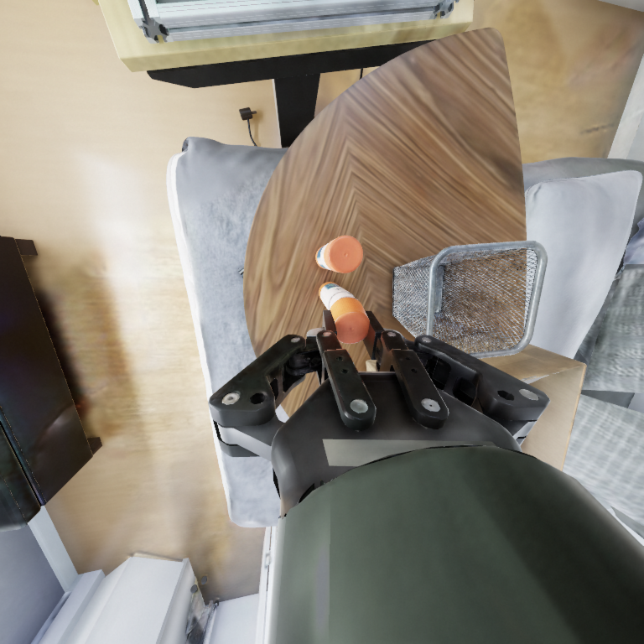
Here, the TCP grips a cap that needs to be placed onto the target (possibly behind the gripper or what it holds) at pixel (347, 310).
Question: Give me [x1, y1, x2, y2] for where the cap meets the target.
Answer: [290, 250, 390, 350]
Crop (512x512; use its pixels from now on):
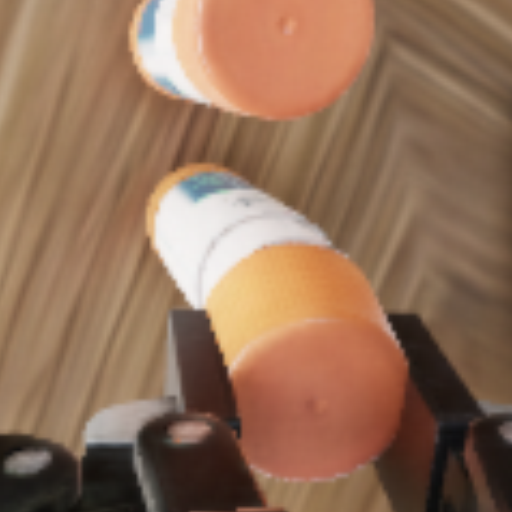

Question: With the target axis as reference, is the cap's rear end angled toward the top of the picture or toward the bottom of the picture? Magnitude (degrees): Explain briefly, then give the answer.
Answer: Leading end at [288, 324]
20 mm back along its center line: [310, 389]
If it were straight, that would be at [321, 357]
The difference has a component of 32.4 px toward the bottom of the picture
At about 6.86 px/mm, that's 32.4 / 6.86 = 4.7 mm
Its rear end leans asin(4.7 / 20) = 14° that way, so its leading end points toward the top of the picture
Final answer: 14 deg down

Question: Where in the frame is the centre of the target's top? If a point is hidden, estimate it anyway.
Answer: [293, 309]

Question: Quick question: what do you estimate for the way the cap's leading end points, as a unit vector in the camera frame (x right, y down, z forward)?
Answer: [-0.06, -0.49, 0.87]

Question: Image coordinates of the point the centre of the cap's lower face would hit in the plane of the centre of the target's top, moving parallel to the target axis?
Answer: [280, 315]

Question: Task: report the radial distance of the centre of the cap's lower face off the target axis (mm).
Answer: 2.4
